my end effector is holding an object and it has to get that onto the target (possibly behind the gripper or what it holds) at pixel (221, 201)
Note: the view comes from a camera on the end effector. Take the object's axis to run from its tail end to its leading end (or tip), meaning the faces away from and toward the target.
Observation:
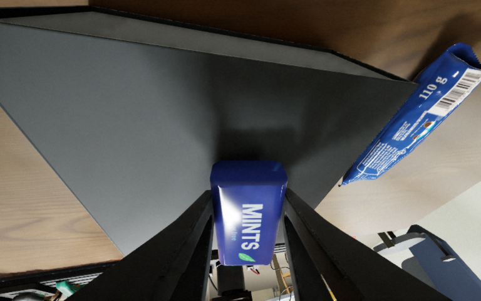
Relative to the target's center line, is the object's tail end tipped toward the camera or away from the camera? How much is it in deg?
toward, 11.6°
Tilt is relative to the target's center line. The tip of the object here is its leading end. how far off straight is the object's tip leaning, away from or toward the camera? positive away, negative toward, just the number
+11.6°
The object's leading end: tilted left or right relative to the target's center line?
right
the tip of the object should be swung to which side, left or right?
left
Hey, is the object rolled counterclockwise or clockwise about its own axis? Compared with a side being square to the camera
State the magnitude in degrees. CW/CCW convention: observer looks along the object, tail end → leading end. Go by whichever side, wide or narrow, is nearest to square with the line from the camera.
clockwise, 3.2°
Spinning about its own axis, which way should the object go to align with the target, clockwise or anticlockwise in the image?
It should go clockwise.
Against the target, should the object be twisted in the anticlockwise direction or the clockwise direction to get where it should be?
clockwise
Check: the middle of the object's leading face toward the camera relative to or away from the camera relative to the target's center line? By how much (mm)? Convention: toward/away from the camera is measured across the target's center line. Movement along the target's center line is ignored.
toward, 8.0 mm
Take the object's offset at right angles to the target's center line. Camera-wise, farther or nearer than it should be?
Nearer
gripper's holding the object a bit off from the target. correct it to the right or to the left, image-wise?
to the left
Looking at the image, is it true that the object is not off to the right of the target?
No
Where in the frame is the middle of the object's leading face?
(245, 205)
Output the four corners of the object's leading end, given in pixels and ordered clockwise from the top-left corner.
(217, 159), (277, 159), (266, 237), (223, 237)
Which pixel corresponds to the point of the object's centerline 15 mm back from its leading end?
(246, 224)
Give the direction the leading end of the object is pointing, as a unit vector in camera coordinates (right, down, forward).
[-0.01, -0.51, 0.86]
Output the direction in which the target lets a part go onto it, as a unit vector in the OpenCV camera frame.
[-0.14, -0.66, 0.74]
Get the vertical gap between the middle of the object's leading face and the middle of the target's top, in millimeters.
10.3 mm
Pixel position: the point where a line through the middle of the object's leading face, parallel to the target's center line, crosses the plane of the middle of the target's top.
(243, 192)
